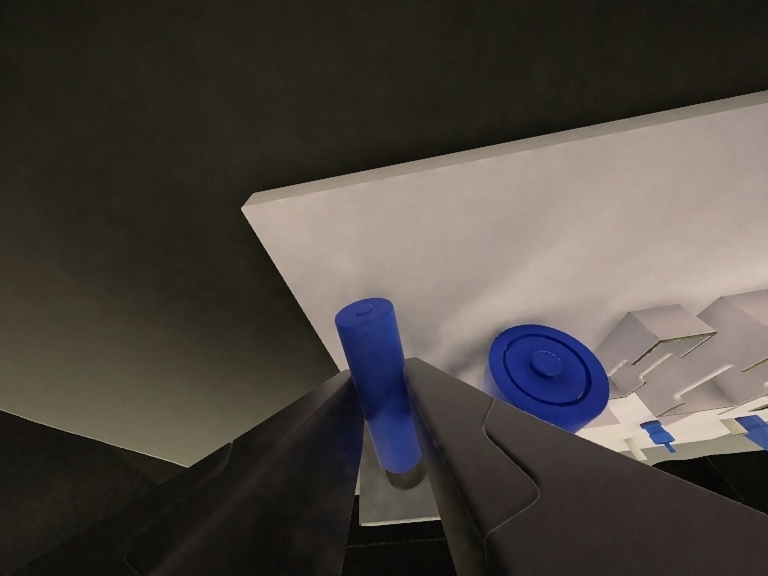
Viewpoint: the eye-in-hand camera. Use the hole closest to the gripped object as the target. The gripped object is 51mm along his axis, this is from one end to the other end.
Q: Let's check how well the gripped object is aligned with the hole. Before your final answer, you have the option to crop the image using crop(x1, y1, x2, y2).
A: crop(260, 330, 500, 570)
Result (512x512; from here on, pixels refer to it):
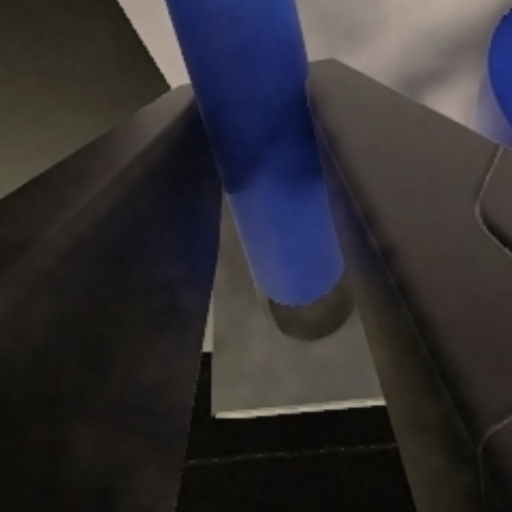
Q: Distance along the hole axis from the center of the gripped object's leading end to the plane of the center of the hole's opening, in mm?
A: Unclear when looking along the axis: probably 2 to 14 mm. A side view would help.
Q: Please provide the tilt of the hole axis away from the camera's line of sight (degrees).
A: 12 deg
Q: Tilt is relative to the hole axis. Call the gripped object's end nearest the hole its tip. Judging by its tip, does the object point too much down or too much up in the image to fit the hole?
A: down
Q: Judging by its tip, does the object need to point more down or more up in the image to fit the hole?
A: up
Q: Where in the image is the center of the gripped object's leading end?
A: x=298, y=254
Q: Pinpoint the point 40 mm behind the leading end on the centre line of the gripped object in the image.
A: x=239, y=31
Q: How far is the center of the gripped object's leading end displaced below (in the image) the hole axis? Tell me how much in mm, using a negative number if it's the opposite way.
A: -0.1
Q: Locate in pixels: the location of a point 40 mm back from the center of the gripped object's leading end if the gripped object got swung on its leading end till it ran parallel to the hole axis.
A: x=243, y=154
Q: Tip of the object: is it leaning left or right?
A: Right.
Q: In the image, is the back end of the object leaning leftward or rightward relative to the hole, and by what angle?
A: Leftward, 2°
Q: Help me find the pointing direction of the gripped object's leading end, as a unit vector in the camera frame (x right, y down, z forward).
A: [0.20, 0.91, 0.36]
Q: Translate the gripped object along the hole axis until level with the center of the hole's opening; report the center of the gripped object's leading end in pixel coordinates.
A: x=306, y=269
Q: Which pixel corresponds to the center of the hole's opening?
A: x=305, y=270
